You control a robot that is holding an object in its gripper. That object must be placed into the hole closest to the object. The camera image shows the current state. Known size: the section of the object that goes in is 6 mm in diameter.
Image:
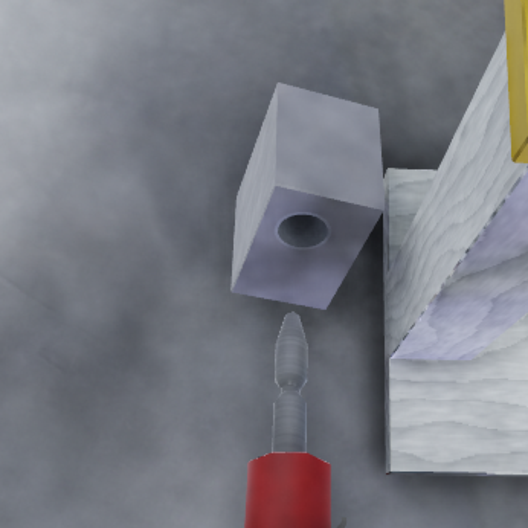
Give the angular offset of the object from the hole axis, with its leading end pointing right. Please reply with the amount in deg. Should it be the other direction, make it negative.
0.6

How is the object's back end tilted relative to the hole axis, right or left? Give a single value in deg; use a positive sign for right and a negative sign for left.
-0.6

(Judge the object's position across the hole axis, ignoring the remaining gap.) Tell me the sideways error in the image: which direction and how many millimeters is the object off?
Left, 2.0 mm

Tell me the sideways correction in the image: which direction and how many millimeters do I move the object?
Right, 2.0 mm

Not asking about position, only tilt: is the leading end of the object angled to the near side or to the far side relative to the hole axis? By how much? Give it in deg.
near side, 0.3°

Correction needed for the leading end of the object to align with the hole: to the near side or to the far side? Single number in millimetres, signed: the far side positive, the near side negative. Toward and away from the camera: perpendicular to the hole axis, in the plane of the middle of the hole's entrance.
-2.8

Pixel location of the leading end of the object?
(292, 315)

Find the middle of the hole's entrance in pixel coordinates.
(302, 231)

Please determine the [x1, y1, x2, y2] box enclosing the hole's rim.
[277, 214, 327, 247]

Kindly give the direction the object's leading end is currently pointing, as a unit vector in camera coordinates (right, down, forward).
[0.00, -0.85, 0.53]

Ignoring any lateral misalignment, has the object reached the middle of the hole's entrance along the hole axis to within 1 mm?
no

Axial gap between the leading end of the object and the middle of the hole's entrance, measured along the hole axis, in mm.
18.8 mm

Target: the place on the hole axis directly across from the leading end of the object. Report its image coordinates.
(302, 306)
